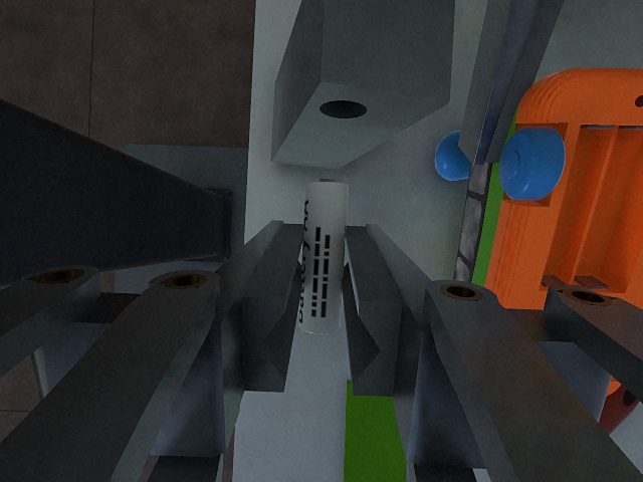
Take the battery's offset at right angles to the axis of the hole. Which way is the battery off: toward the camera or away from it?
Away from the camera, 3.0 mm.
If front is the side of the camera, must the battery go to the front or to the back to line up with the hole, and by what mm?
To the front, 3.0 mm.
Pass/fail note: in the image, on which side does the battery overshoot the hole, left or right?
Left
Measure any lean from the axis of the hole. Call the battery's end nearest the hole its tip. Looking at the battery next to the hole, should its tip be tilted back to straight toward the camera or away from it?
Its tip should be tilted back away from the camera.
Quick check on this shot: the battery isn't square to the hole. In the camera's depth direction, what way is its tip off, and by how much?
Toward the camera, 6°
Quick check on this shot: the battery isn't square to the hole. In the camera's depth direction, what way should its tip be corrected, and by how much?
Away from the camera, 6°
